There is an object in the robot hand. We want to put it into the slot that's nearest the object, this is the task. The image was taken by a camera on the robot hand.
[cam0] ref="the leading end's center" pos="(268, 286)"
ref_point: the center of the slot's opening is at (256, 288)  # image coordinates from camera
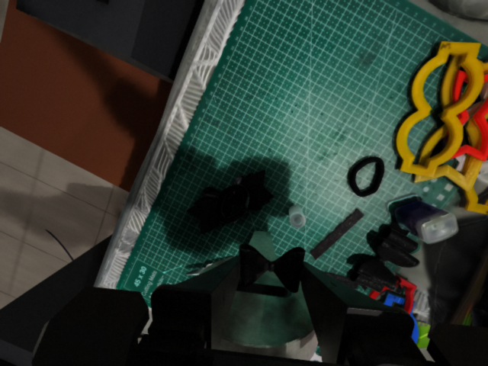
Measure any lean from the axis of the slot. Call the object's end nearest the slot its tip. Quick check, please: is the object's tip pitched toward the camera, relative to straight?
No
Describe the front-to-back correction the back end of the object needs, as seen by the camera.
Leaning away from the camera
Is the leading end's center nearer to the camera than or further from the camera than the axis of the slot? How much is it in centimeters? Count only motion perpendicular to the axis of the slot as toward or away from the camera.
0.0 cm
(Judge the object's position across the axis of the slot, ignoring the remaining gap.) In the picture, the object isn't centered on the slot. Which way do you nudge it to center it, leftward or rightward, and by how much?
Leftward, 10 mm
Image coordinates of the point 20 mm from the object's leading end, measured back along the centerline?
(270, 264)
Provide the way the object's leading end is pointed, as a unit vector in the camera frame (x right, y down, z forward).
[-0.04, 0.96, 0.27]
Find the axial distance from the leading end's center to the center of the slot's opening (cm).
0.3
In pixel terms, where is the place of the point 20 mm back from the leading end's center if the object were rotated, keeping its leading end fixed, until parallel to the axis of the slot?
(270, 263)
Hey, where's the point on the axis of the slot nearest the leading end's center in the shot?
(256, 285)
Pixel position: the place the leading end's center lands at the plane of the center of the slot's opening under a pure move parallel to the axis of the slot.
(268, 290)
